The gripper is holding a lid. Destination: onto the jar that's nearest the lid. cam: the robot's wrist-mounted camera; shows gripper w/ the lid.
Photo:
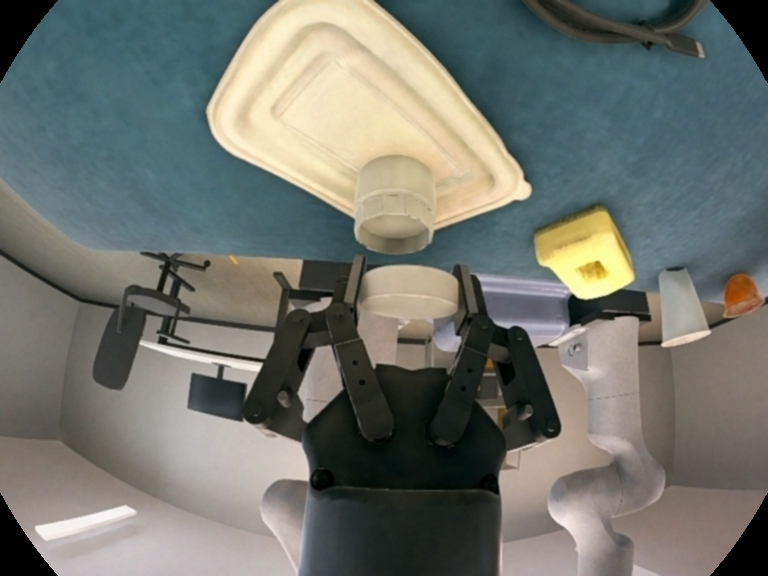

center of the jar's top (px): (393, 236)
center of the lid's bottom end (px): (410, 281)
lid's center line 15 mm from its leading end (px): (409, 307)
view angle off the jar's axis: 58.3 degrees
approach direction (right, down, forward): [0.06, -0.93, 0.37]
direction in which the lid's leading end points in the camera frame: [0.07, -0.95, 0.30]
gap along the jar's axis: 28 mm
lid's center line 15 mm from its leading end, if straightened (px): (409, 307)
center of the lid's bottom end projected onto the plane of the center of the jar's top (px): (411, 239)

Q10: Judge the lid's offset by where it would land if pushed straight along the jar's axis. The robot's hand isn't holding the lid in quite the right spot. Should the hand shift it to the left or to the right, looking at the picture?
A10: It should shift it to the left.

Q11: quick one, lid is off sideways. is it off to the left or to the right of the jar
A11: to the right

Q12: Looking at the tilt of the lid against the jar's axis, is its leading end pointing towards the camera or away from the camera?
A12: towards

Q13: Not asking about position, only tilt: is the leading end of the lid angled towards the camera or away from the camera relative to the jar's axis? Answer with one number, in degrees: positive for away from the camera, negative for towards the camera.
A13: -4.5

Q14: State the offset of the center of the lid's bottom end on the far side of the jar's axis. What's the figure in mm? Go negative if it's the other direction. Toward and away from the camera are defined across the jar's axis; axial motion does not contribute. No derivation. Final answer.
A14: 3

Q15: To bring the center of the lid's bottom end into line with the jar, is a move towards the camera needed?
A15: yes
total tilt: 4.6 degrees
